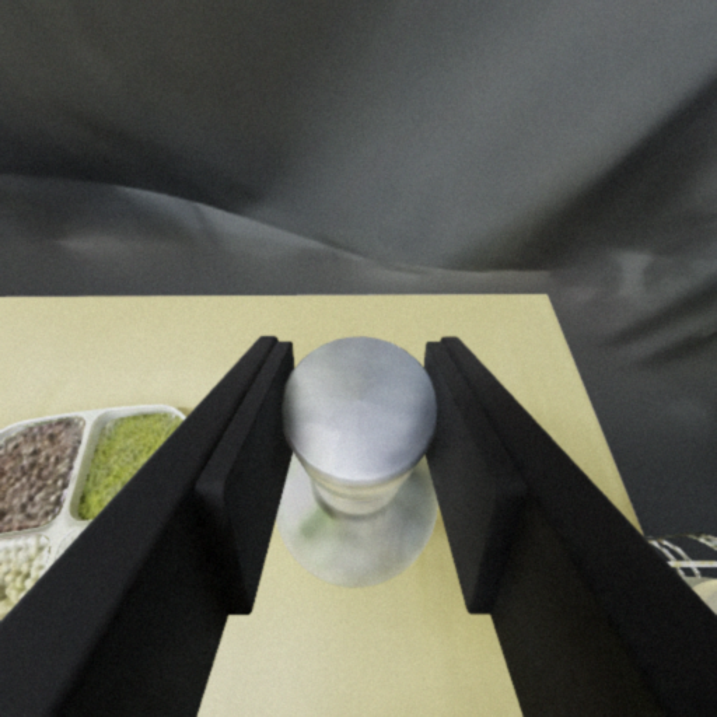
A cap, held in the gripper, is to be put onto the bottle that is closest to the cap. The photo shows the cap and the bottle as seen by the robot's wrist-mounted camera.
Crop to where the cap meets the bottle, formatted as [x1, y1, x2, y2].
[230, 300, 460, 530]
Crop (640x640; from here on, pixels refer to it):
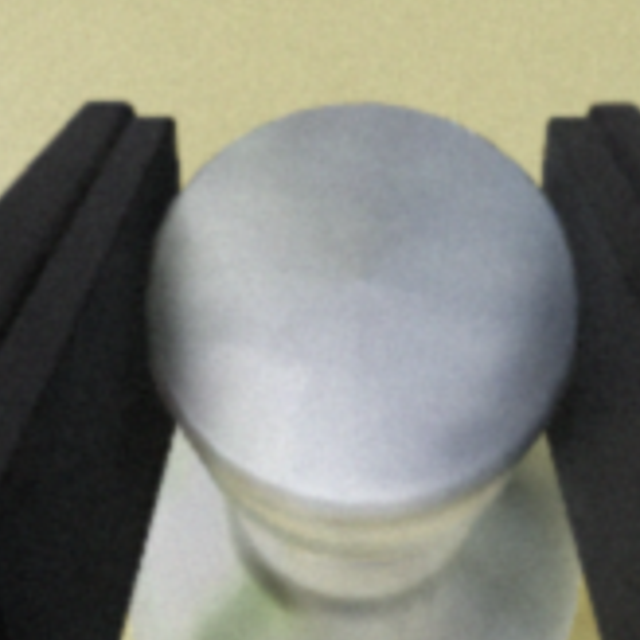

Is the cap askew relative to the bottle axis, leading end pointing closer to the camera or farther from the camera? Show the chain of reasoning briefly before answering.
Leading end at (359, 380)
20 mm back along its center line: (362, 292)
If it were straight, that would be at (365, 283)
The difference has a component of 9.9 px closer to the camera
At about 13.81 px/mm, that's 9.9 / 13.81 = 0.7 mm
Its rear end leans asin(0.7 / 20) = 2° that way, so its leading end points farther from the camera
Answer: farther

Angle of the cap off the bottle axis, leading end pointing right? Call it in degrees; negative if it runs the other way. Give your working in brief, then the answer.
Leading end at (359, 380)
20 mm back along its center line: (362, 292)
If it were straight, that would be at (365, 283)
The difference has a component of 2.6 px left
At about 14.99 px/mm, that's 2.6 / 14.99 = 0.2 mm
Its rear end leans asin(0.2 / 20) = 1° that way, so its leading end points right
Answer: 1
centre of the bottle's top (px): (360, 400)
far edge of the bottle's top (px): (369, 262)
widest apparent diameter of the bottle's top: 307 px
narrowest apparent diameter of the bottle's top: 298 px
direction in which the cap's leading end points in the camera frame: [-0.01, 0.49, 0.87]
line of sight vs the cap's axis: 17 degrees
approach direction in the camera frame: [-0.02, 0.52, 0.85]
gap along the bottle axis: 4.5 mm
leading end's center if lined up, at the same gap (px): (362, 384)
